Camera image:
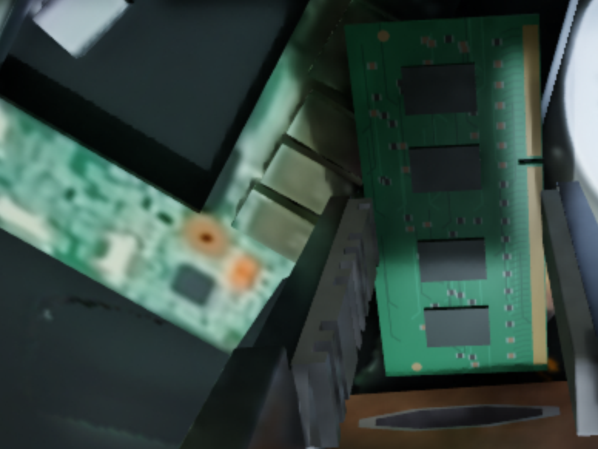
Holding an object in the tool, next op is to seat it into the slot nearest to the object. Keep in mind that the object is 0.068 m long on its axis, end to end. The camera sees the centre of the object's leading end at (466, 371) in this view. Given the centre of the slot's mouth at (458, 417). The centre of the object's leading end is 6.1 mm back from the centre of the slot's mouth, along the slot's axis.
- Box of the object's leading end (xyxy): [386, 366, 547, 376]
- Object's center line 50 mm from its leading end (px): (448, 124)
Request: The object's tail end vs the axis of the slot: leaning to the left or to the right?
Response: Right
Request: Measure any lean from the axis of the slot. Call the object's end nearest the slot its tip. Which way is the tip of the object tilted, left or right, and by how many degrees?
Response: Left, 4 degrees
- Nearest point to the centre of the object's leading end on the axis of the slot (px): (454, 396)
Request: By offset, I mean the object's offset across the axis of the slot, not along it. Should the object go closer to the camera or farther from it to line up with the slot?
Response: Closer
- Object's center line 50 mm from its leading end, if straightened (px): (433, 160)
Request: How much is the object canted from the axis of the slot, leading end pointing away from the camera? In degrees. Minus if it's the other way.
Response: -12
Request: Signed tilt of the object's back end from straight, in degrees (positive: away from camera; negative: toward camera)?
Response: +12°
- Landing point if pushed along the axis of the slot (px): (469, 392)
